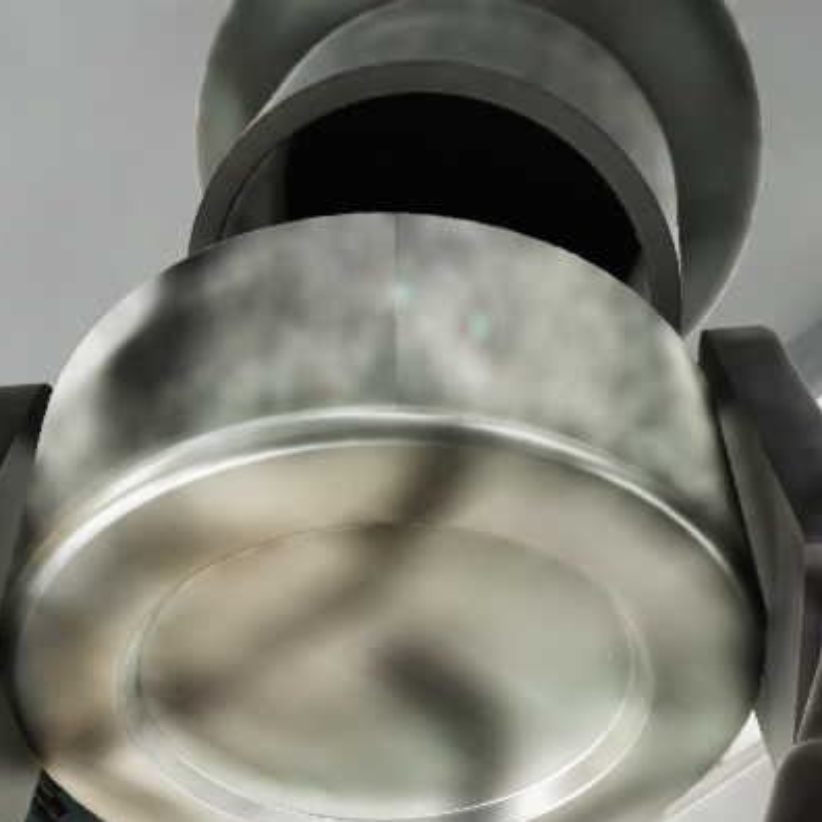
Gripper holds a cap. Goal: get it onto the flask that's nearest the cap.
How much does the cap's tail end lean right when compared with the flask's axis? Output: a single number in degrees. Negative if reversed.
12

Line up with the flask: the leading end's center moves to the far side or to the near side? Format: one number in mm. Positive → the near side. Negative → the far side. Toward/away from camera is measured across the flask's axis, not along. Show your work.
Leading end at (385,489), flask at (430,314)
Gap along the axis ≈ 25.5 mm
Pushed straight on, it lands at (422,363)
Its miss has a component of 48.8 px to the far side
Scale that way ≈ 9.14 px/mm
Offset = 48.8 / 9.14 = 5.3 mm
Final answer: 5.3

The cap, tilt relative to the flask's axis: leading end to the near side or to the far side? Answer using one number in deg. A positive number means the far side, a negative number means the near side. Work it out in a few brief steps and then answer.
Leading end at (385,489)
20 mm back along its center line: (388,677)
If it were straight, that would be at (346,625)
The difference has a component of 44.8 px to the far side
At about 10.68 px/mm, that's 44.8 / 10.68 = 4.2 mm
Its tail end leans asin(4.2 / 20) = 12° that way, so its leading end points to the near side
Final answer: -12
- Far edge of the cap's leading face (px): (313,688)
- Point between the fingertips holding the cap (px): (383,430)
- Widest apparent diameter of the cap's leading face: 680 px
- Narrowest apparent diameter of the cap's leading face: 482 px
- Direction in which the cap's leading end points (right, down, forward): [-0.05, -0.71, 0.70]
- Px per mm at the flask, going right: 10.2
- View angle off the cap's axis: 45 degrees
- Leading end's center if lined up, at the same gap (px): (394,435)
